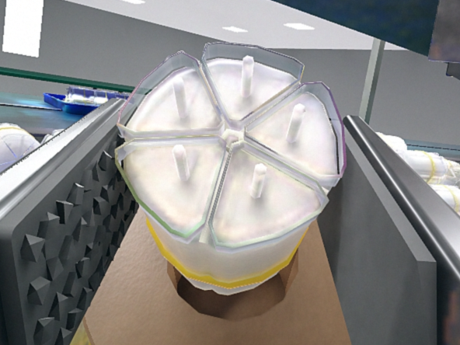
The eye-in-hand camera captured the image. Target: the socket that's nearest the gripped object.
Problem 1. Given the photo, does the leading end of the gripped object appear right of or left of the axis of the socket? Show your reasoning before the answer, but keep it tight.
Leading end at (228,228), socket at (232,252)
Gap along the axis ≈ 15.4 mm
Pushed straight in, it lands at (227,251)
Its miss has a component of 5.3 px left
Scale that way ≈ 3.06 px/mm
Offset = 5.3 / 3.06 = 1.7 mm
=> Left
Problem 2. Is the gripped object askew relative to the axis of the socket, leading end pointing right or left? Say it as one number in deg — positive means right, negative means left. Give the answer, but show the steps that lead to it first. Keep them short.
Leading end at (228,228)
50 mm back along its center line: (231,154)
If it were straight, that would be at (230,109)
The difference has a component of 2.3 px right
At about 5.04 px/mm, that's 2.3 / 5.04 = 0.5 mm
Its tail end leans asin(0.5 / 50) = 1° that way, so its leading end points left
=> -1
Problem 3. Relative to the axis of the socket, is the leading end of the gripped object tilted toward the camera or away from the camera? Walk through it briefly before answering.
If it were straight, the gripped object would be seen about 29° from end-on
It's seen about 16° from end-on
Its tail end leans 29 - 16 = 13° toward the camera, so its leading end points away from the camera
=> Away
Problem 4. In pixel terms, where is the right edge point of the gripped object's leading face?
(291,230)
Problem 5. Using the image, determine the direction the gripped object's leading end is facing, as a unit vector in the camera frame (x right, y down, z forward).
[-0.04, 0.45, 0.89]
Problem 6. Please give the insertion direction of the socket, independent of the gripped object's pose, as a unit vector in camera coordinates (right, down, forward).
[-0.04, 0.63, 0.77]
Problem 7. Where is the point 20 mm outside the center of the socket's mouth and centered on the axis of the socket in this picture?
(234,221)
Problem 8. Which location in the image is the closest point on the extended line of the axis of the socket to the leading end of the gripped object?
(233,229)
